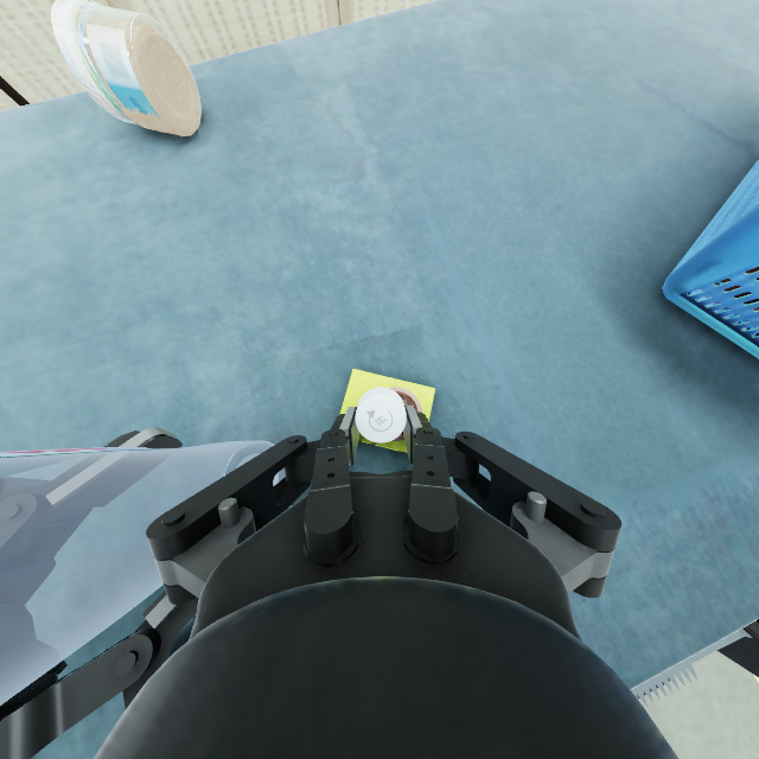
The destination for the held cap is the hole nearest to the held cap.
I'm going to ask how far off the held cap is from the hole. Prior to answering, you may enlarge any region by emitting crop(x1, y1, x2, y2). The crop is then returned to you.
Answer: crop(310, 350, 430, 470)
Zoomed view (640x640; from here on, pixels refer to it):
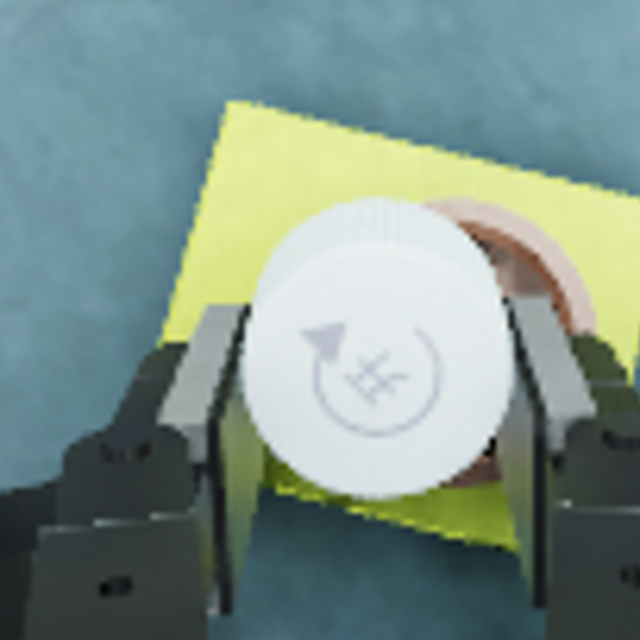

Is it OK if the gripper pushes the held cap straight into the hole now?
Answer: No. Swing the held cap's rear end 26° up in the image, pivoting on its lower end. Shift the held cap 10.8 mm right and 1.7 mm down in the image. Then push it straight in.
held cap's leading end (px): x=377, y=317
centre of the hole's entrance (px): x=456, y=338
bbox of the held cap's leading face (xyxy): [254, 197, 501, 433]
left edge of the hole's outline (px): x=337, y=338
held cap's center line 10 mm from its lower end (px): x=377, y=347

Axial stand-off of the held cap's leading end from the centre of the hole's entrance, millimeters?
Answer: Unclear when looking along the axis: probably 9 to 26 mm. A look from the side would help.
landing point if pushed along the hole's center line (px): x=377, y=326
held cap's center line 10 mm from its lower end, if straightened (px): x=377, y=309
